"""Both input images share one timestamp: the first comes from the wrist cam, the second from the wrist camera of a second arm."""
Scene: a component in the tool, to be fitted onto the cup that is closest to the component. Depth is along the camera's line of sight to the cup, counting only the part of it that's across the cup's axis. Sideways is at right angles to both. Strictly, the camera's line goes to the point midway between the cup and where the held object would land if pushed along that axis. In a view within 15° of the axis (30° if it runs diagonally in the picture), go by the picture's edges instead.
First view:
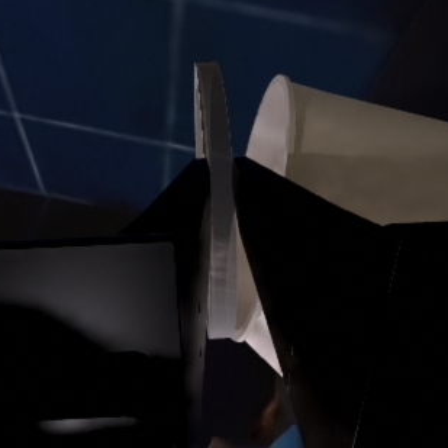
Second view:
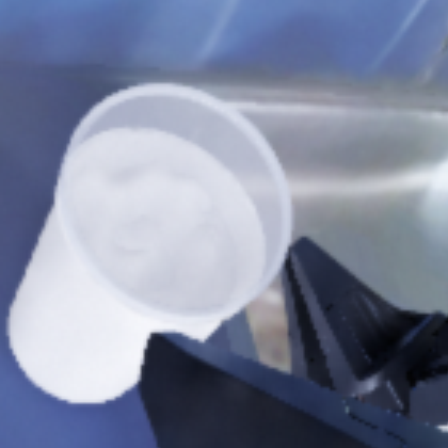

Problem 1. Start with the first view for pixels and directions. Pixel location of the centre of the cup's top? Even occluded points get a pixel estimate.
(250, 201)
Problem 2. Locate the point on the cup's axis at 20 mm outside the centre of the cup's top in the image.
(206, 192)
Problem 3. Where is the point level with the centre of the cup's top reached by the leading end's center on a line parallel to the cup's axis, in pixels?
(251, 199)
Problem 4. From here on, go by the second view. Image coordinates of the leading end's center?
(177, 200)
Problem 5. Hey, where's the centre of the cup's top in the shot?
(166, 219)
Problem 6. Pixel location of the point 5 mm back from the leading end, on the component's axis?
(180, 196)
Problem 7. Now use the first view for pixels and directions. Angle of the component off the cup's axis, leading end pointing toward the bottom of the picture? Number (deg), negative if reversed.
-14
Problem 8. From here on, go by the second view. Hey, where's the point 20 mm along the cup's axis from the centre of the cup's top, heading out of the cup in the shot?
(183, 195)
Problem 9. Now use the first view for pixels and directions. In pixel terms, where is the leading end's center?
(219, 193)
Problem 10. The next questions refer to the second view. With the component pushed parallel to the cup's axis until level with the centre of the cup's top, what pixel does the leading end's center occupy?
(165, 217)
